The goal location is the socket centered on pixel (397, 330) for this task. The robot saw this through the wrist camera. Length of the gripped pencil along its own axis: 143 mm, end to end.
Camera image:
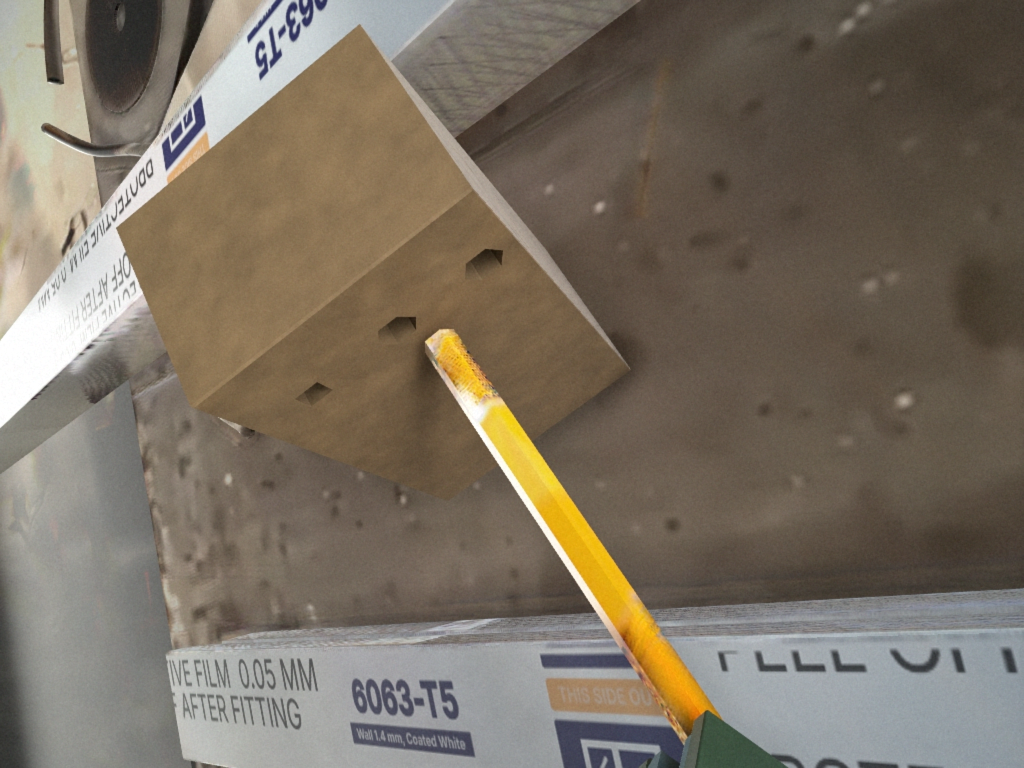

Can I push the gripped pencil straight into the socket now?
Not yet. Tilt the gripped pencil's rear end 3° left, pivoting on its leading end. Move the gripped pencil 7 mm left and 7 mm closer to the camera. Then push it straight in.
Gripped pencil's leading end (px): (439, 340)
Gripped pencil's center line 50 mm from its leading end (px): (562, 524)
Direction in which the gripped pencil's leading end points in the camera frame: [-0.51, -0.73, 0.44]
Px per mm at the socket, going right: 4.7
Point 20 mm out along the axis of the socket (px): (439, 403)
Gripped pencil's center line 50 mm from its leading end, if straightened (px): (553, 531)
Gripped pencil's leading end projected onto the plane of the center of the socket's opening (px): (432, 329)
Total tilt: 3°
